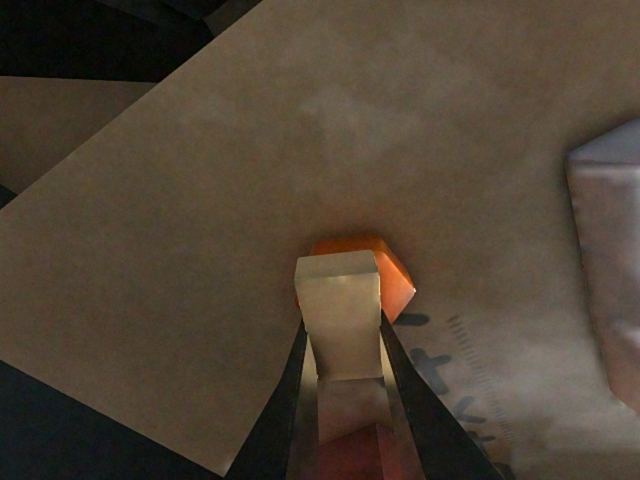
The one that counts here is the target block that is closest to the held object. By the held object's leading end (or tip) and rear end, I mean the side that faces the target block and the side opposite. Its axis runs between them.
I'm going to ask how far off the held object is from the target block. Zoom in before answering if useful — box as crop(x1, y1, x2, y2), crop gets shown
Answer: crop(200, 200, 450, 450)
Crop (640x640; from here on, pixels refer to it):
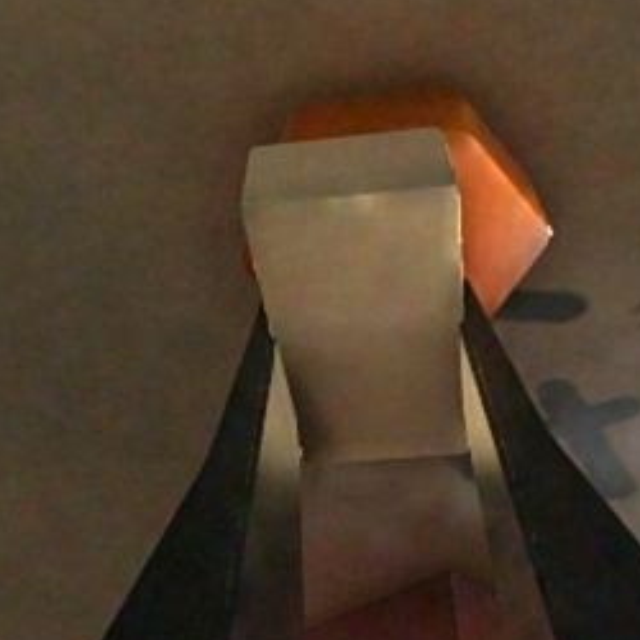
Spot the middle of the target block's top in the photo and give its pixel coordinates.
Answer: (393, 251)
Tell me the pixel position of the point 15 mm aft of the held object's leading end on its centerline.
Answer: (369, 348)
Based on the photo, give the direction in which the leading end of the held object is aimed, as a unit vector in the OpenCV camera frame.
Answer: [0.02, -0.49, 0.87]
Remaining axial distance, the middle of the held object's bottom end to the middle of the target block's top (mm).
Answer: 3.0 mm
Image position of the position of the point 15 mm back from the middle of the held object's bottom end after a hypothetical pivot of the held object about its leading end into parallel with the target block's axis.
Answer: (368, 349)
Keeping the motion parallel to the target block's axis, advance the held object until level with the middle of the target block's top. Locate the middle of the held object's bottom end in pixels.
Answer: (362, 263)
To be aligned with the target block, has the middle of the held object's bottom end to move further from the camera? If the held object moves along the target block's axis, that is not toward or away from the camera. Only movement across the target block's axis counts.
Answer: no
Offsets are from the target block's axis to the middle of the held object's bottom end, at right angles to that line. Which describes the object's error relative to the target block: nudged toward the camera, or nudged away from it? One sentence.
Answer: It's nudged away from the camera.
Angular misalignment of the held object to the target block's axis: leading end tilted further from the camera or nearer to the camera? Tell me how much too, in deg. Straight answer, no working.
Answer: further, 1°
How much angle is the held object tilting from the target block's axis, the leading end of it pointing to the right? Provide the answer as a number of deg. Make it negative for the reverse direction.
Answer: 0
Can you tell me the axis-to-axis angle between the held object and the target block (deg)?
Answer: 1°
